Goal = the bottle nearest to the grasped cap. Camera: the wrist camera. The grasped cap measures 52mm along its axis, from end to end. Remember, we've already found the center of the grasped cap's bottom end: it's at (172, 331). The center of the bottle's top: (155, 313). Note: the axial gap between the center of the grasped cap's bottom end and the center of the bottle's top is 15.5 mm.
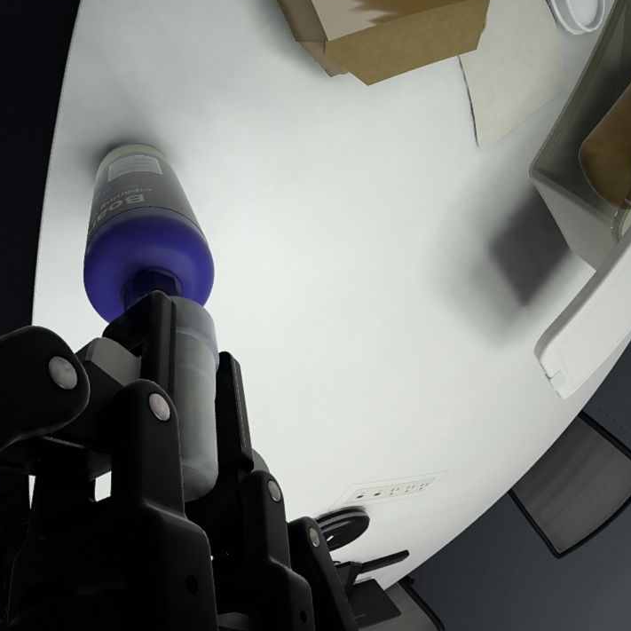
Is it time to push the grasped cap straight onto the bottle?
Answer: Not yet. Tilt the grasped cap's rear end 7 degrees right, pivoting on its leading end. Move the grasped cap 4 mm left and 3 mm away from the camera. Then push it straight on.

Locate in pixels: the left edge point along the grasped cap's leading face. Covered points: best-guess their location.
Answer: (129, 335)

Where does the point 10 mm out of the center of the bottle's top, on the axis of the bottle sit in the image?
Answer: (158, 332)

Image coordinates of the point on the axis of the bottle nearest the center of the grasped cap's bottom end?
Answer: (159, 343)

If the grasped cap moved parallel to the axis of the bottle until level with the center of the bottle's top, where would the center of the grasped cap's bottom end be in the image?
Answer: (166, 302)

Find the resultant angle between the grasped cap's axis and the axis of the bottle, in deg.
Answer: 7 degrees
